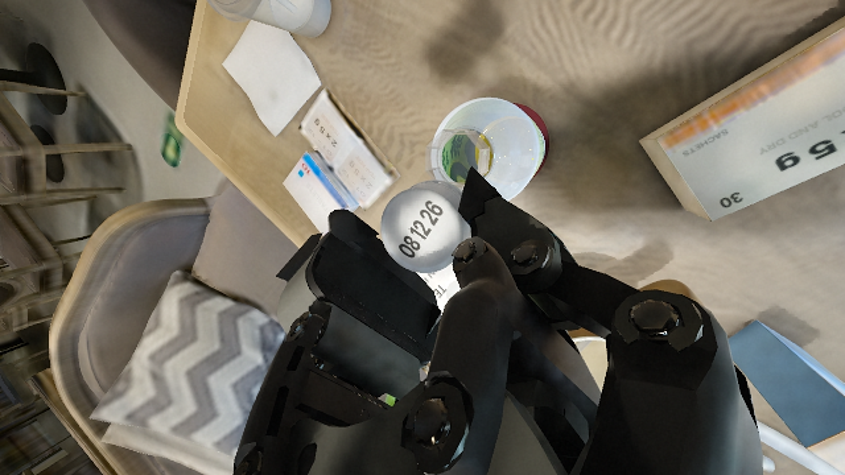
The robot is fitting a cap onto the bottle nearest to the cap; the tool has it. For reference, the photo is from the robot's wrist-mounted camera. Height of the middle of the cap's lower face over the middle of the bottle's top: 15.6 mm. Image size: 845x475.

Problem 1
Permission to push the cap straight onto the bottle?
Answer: Not yet. Swing the cap's back end 3 degrees farther from the camera, pivoting on its leading end. Shift the cap 0.020 m up in the image and 0.011 m closer to the camera. Then guide it straight on.
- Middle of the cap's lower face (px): (436, 219)
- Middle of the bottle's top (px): (452, 160)
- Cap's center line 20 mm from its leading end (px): (419, 232)
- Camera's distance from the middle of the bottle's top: 12.9 cm
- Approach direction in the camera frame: [0.39, -0.28, 0.88]
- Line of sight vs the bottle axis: 17 degrees
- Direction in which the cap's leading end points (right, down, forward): [0.33, -0.27, 0.90]
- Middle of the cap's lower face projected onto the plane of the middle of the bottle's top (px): (448, 211)
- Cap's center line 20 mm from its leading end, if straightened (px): (416, 232)
